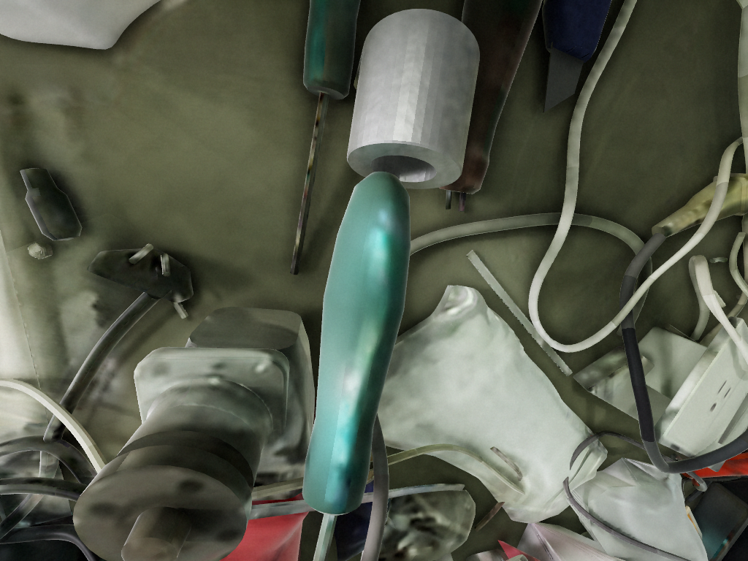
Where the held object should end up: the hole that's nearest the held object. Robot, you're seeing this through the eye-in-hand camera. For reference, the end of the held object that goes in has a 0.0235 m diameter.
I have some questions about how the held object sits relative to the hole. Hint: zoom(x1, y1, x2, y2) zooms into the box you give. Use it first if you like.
zoom(260, 130, 560, 430)
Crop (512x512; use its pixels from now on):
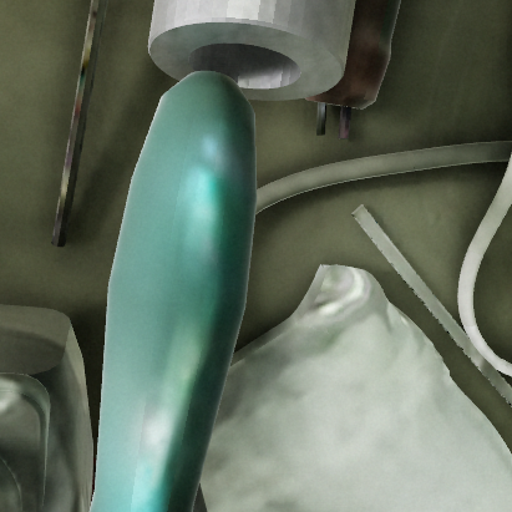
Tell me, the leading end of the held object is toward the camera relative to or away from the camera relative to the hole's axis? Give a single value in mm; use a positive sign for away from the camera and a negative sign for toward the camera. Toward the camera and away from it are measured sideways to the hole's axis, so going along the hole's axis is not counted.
5.8
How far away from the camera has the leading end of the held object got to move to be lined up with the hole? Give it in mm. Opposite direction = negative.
-5.8
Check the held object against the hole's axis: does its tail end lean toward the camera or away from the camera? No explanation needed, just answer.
toward
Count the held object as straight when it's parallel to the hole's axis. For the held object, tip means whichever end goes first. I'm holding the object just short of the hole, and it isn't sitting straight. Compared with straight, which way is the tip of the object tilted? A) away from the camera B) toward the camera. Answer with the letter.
A
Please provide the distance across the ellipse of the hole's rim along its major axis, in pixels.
113
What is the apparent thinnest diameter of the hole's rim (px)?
43
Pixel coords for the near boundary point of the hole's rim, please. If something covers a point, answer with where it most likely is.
[249, 44]
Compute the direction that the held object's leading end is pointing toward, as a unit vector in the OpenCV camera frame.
[0.18, -0.97, 0.16]
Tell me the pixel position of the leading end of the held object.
[214, 80]
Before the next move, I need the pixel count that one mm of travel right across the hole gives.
4.7
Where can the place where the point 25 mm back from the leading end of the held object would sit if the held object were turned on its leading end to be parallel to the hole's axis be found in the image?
[197, 189]
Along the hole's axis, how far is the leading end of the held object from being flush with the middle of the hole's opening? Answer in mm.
1.4 mm
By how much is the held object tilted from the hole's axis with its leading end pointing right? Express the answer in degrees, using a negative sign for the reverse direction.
1
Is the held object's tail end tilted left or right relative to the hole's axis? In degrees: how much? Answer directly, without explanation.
1 deg left
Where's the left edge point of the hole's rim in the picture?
[187, 60]
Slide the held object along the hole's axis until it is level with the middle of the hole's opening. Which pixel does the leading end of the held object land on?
[215, 74]
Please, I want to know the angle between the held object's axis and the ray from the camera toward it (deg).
61
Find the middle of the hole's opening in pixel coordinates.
[243, 68]
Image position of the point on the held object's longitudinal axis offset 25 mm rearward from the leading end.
[195, 185]
